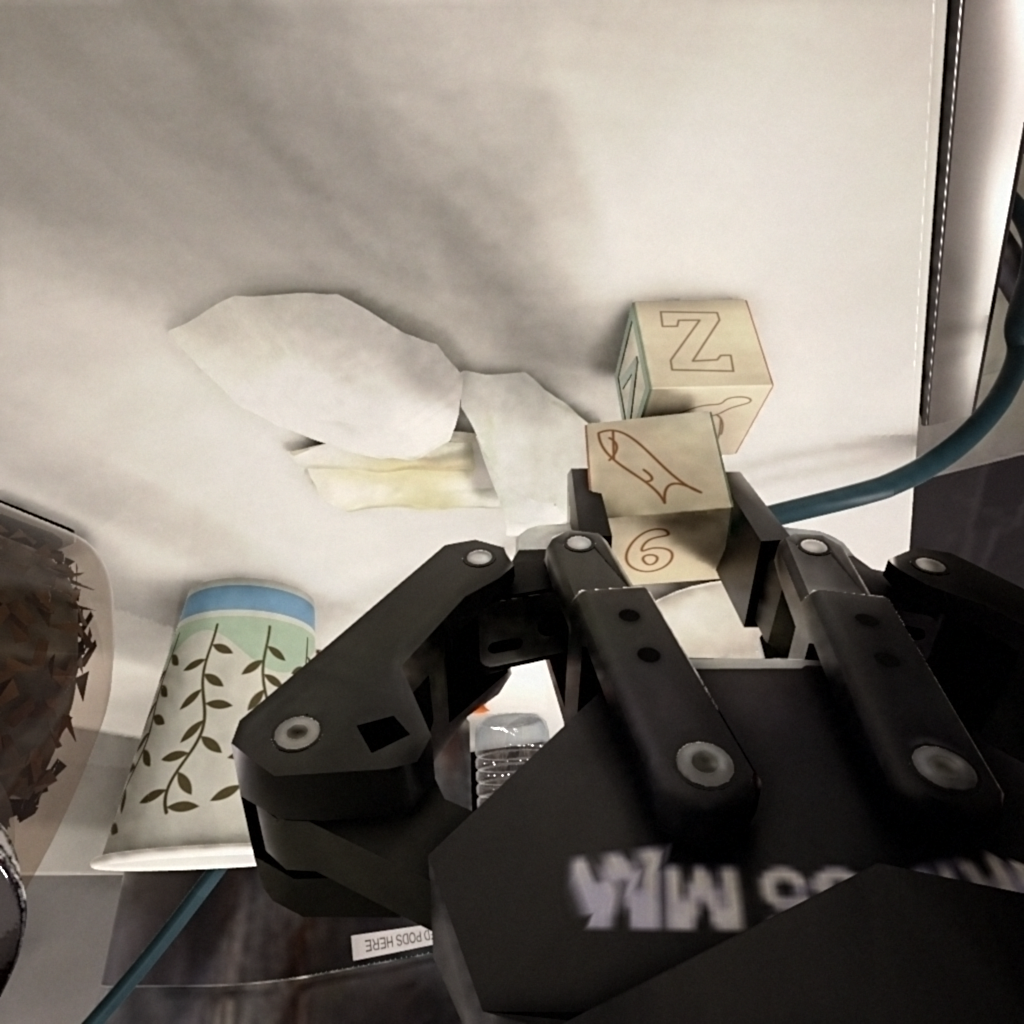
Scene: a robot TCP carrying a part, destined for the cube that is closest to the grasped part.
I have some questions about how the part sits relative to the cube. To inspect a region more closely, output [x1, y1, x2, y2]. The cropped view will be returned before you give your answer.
[410, 260, 770, 620]
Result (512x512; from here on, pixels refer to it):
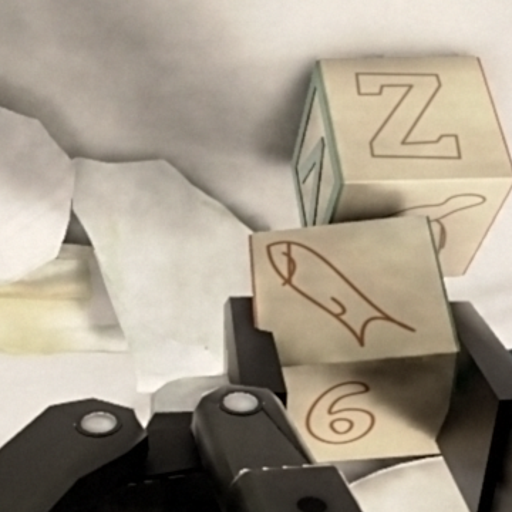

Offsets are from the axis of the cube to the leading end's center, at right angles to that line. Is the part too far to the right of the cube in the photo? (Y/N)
N

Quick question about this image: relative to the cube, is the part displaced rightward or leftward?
It's displaced leftward.

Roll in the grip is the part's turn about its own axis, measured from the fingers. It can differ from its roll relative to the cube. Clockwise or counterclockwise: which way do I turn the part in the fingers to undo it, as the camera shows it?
clockwise

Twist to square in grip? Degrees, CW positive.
+10°

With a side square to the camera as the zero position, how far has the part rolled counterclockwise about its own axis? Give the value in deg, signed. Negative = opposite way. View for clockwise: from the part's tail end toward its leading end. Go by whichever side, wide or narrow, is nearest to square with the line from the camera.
-5

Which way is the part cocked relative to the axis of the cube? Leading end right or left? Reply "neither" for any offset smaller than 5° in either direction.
neither

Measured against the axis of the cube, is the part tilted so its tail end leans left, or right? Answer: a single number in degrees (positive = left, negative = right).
1

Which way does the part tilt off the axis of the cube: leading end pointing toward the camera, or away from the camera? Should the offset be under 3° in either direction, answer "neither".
away

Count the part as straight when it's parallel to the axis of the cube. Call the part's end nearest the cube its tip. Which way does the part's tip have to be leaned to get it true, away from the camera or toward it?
Toward

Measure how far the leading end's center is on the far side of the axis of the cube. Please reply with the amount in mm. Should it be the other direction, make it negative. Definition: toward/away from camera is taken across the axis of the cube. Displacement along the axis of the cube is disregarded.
0.8

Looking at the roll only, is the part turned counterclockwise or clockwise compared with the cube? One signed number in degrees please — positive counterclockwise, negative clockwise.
11

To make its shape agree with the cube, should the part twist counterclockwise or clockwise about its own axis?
clockwise
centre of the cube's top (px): x=407, y=234
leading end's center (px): x=337, y=280
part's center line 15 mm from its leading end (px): x=347, y=344
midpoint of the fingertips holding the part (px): x=338, y=349
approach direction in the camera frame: [-0.05, -0.87, 0.49]
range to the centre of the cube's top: 18.2 cm
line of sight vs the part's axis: 49°
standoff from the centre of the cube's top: 5.9 mm
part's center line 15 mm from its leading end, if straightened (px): x=351, y=350
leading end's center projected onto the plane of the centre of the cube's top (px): x=333, y=253
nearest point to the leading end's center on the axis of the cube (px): x=413, y=260
